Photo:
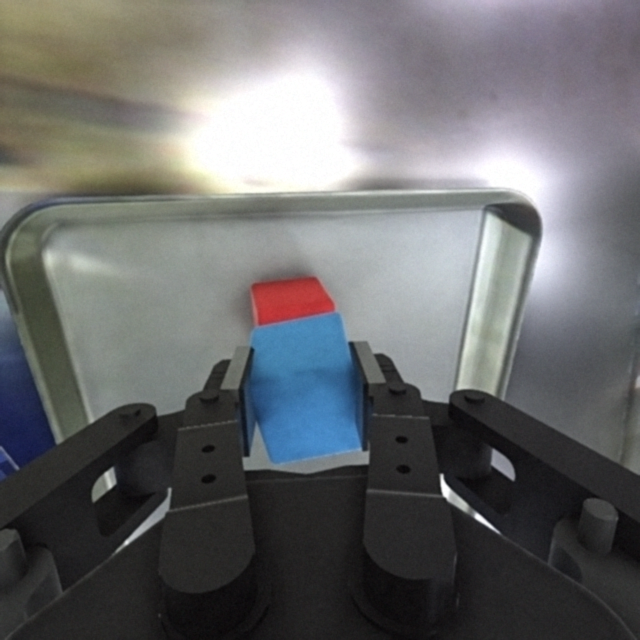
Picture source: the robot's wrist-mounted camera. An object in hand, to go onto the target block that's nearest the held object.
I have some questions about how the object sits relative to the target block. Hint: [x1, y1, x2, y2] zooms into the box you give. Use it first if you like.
[160, 180, 440, 460]
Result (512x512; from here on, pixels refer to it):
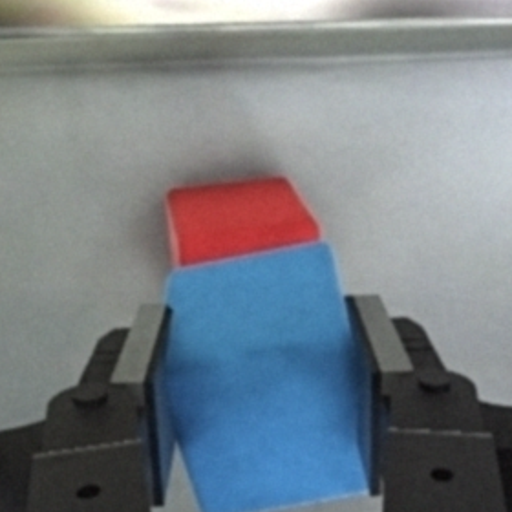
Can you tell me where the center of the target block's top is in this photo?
(255,302)
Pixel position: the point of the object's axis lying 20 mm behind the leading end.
(268,383)
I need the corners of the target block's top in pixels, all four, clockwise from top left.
(180,242), (320,225), (321,355), (193,375)
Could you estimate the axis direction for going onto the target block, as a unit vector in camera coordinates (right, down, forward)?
[-0.24, -0.43, 0.87]
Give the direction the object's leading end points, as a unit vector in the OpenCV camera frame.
[-0.05, -0.47, 0.88]
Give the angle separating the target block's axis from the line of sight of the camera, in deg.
32
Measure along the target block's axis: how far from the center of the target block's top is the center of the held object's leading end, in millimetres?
30.8 mm
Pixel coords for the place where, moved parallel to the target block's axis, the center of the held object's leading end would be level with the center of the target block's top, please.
(240,263)
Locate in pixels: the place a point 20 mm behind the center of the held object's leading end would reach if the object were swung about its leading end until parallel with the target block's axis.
(287,379)
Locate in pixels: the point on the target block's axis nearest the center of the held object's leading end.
(282,369)
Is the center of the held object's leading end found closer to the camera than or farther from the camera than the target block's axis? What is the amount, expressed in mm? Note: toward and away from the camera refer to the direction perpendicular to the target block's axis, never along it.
12.1 mm closer
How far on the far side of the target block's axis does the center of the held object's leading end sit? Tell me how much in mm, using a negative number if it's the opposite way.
-12.1
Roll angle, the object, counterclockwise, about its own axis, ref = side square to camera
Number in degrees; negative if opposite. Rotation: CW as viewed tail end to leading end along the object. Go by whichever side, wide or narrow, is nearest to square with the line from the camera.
10
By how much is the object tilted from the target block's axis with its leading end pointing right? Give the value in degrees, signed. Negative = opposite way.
11
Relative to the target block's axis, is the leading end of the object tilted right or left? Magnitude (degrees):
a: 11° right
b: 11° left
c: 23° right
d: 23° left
a
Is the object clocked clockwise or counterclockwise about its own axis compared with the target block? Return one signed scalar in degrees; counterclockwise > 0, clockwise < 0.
10
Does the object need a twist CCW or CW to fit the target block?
It needs a 10° twist CW.
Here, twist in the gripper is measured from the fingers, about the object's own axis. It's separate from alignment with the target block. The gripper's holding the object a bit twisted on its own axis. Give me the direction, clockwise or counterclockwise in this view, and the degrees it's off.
Counterclockwise, 10°
